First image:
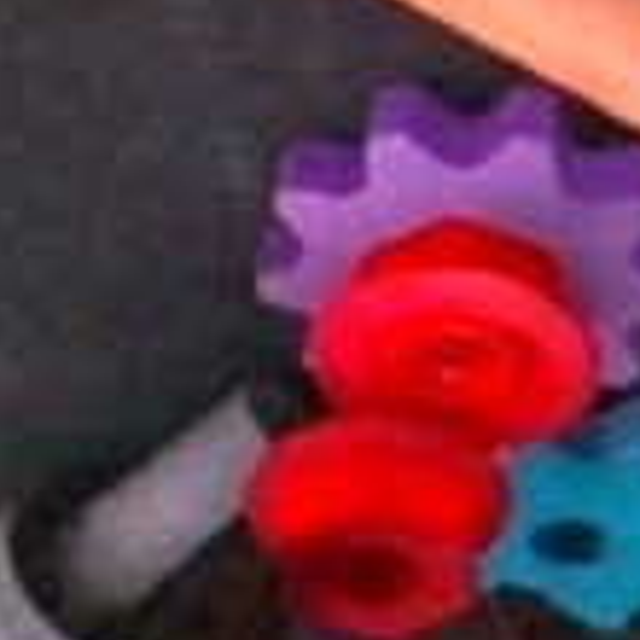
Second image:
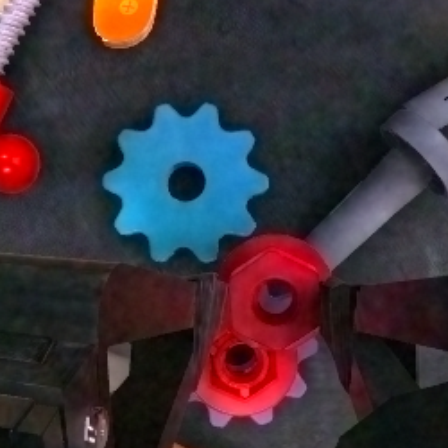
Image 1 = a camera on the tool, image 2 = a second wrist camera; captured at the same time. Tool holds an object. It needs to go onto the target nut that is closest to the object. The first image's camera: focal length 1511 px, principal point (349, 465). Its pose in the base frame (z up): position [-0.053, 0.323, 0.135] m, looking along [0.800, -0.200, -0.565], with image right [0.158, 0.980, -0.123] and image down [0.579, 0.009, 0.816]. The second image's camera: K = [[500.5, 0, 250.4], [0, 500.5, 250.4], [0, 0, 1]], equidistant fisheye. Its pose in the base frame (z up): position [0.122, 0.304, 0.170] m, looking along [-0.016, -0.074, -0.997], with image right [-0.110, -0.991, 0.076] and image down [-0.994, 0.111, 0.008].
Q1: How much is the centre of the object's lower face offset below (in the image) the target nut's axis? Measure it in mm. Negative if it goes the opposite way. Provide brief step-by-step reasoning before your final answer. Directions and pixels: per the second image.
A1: Leading end at (274, 293), target nut at (242, 363)
Gap along the axis ≈ 4.5 mm
Pushed straight on, it lands at (272, 291)
Its miss has a component of 71.3 px up in the image
Scale that way ≈ 3.28 px/mm
Offset = 71.3 / 3.28 = 21.7 mm
So: -21.7
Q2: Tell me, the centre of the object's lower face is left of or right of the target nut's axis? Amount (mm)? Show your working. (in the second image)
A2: Leading end at (274, 293), target nut at (242, 363)
Gap along the axis ≈ 4.5 mm
Pushed straight on, it lands at (272, 291)
Its miss has a component of 30.6 px right
Scale that way ≈ 3.32 px/mm
Offset = 30.6 / 3.32 = 9.2 mm
So: Right, 9.2 mm
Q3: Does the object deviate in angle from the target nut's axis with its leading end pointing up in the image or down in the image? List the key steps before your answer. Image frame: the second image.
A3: Leading end at (274, 293)
10 mm back along its center line: (274, 300)
If it were straight, that would be at (279, 296)
The difference has a component of 3.5 px down in the image
At about 3.68 px/mm, that's 3.5 / 3.68 = 1.0 mm
Its tail end leans asin(1.0 / 10) = 6° that way, so its leading end points up in the image
So: Up
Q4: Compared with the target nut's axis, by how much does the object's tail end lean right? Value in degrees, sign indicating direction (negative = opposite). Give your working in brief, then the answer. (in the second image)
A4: Leading end at (274, 293)
10 mm back along its center line: (274, 300)
If it were straight, that would be at (279, 296)
The difference has a component of 4.1 px left
At about 3.67 px/mm, that's 4.1 / 3.67 = 1.1 mm
Its tail end leans asin(1.1 / 10) = 6° that way, so its leading end points right
So: -6
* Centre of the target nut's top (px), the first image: (453, 372)
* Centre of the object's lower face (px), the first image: (377, 499)
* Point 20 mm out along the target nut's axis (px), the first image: (438, 512)
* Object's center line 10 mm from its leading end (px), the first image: (377, 561)
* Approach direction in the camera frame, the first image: [0.12, -0.82, 0.57]
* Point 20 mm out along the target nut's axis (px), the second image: (246, 380)
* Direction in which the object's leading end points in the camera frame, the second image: [0.04, -0.10, 0.99]
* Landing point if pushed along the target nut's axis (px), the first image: (381, 471)
